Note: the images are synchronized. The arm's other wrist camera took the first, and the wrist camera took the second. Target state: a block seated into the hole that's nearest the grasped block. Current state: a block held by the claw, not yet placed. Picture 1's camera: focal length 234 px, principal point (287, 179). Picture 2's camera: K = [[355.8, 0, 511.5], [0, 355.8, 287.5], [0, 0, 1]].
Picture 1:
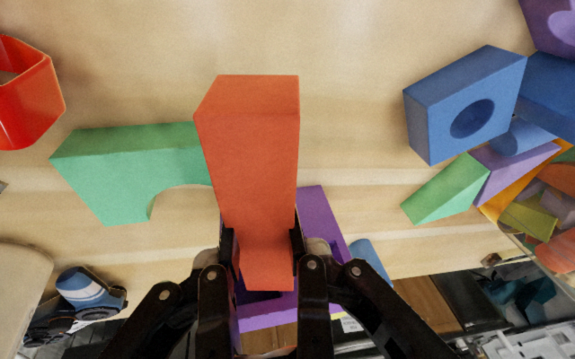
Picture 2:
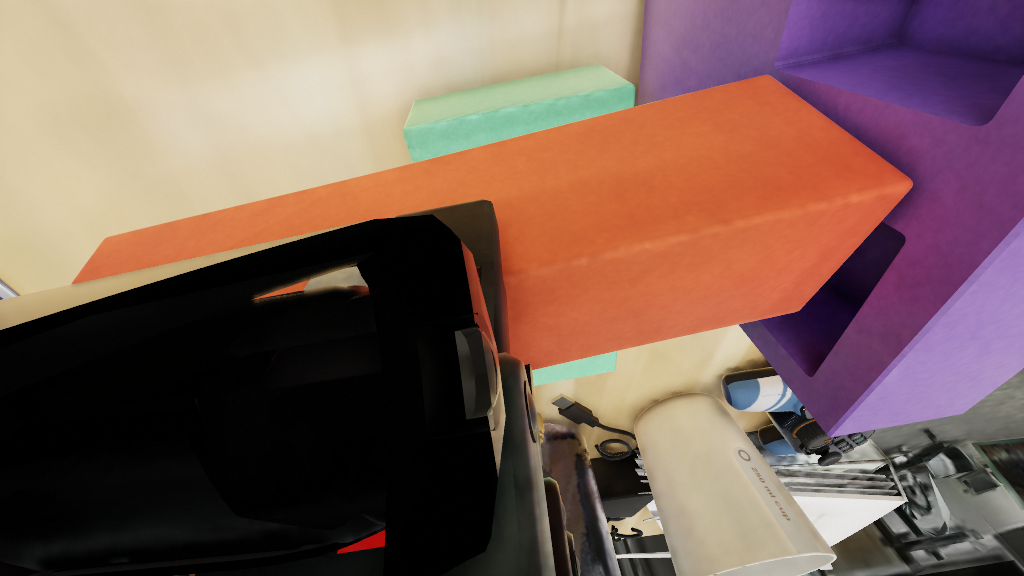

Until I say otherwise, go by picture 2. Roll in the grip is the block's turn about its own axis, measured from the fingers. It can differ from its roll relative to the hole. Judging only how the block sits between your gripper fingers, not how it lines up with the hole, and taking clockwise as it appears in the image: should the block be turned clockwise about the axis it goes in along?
No
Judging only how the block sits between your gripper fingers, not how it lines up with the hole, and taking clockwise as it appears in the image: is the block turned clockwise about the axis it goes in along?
Yes
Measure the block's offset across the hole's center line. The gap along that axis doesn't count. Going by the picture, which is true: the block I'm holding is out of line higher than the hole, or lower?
higher
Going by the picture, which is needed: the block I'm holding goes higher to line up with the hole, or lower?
lower
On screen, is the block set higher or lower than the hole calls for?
higher
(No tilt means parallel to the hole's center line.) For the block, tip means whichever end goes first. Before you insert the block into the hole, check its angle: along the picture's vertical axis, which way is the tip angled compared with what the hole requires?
Up
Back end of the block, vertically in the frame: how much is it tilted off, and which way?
2°, down
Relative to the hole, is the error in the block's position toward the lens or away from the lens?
Toward the lens
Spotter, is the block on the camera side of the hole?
Yes
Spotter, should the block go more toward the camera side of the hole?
No
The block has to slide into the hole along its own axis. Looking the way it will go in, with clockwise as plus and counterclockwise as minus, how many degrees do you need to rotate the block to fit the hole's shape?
-12°
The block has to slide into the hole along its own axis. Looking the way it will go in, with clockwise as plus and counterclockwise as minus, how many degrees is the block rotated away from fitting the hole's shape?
+12°
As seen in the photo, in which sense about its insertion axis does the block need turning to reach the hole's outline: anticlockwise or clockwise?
anticlockwise
